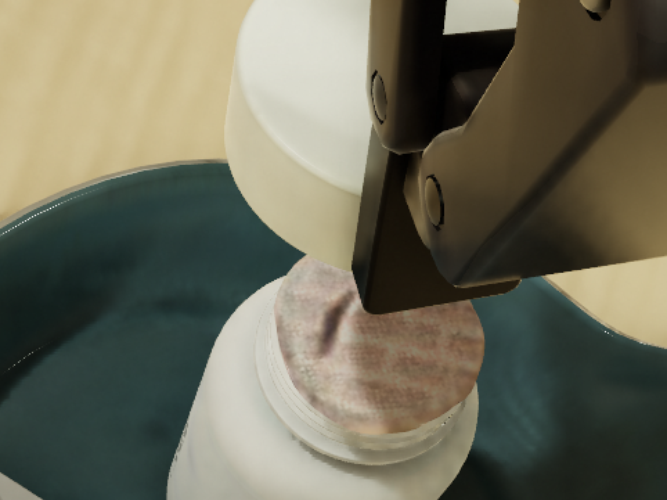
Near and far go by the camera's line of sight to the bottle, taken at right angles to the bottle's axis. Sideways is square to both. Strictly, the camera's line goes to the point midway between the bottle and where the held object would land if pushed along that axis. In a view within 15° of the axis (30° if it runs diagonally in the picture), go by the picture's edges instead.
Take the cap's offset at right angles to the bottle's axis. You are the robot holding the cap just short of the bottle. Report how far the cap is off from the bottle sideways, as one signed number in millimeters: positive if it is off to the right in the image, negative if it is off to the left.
-12.6 mm
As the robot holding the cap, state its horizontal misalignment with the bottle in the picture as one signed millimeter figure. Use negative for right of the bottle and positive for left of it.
+12.6 mm
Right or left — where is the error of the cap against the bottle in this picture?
Left
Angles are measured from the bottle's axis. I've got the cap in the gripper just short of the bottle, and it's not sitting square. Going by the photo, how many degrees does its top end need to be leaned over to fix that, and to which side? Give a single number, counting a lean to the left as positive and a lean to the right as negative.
-7°
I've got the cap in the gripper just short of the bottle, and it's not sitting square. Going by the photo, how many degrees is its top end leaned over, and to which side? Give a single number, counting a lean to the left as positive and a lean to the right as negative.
7°
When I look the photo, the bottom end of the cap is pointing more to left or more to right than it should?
right
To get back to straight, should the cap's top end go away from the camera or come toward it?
Toward
